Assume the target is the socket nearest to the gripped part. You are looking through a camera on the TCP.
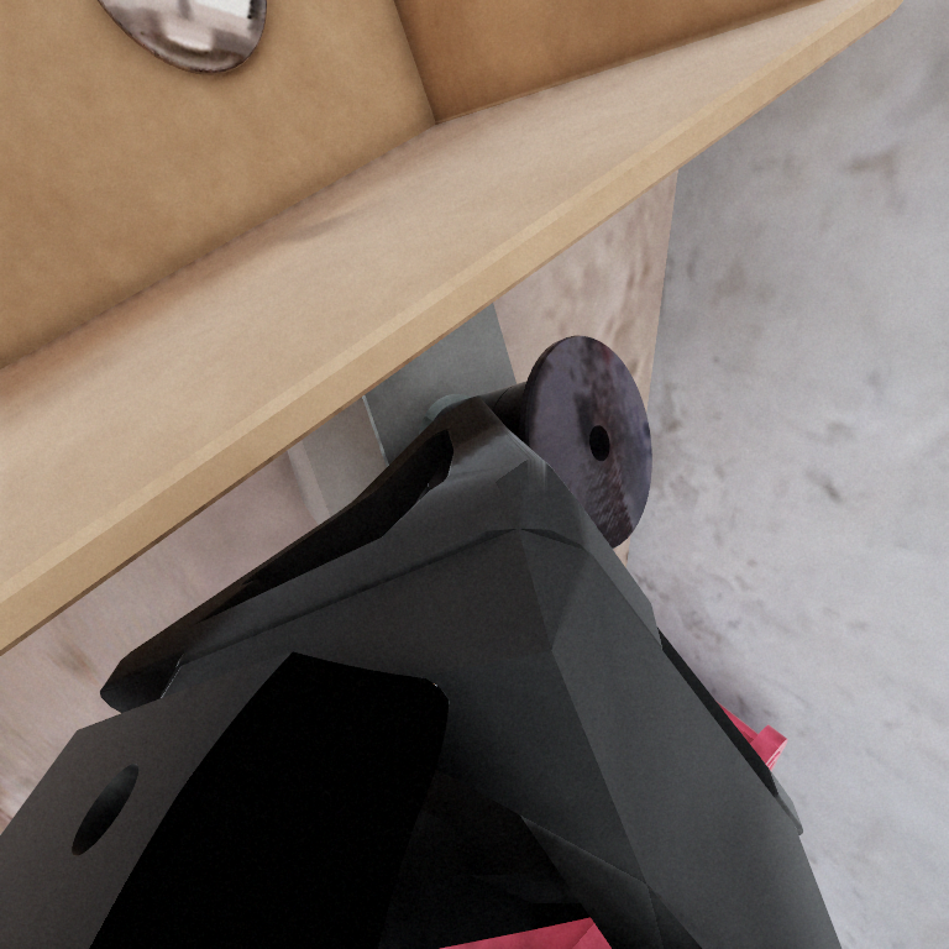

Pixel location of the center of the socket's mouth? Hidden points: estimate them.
(466, 453)

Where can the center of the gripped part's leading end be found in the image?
(470, 461)

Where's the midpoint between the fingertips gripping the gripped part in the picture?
(499, 463)

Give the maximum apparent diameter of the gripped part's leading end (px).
120 px

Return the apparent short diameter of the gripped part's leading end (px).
90 px

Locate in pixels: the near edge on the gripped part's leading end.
(421, 470)

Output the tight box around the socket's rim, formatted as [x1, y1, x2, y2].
[418, 393, 506, 514]

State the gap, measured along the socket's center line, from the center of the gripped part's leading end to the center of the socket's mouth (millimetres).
6.7 mm

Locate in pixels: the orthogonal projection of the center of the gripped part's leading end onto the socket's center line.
(481, 450)

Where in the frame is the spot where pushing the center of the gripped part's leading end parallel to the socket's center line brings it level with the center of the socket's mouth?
(454, 464)

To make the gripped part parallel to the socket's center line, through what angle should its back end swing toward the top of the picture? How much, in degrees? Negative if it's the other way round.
+2

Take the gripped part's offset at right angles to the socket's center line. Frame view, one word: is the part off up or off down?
down

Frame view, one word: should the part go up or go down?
up

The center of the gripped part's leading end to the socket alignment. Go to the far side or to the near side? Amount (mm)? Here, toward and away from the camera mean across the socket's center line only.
far side, 5.6 mm

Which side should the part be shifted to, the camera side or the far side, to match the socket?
The far side, 5.6 mm.

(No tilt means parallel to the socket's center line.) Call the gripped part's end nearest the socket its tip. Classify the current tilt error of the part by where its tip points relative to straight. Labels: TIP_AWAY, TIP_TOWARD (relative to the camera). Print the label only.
TIP_AWAY

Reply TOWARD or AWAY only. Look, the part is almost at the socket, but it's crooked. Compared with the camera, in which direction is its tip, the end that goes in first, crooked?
AWAY
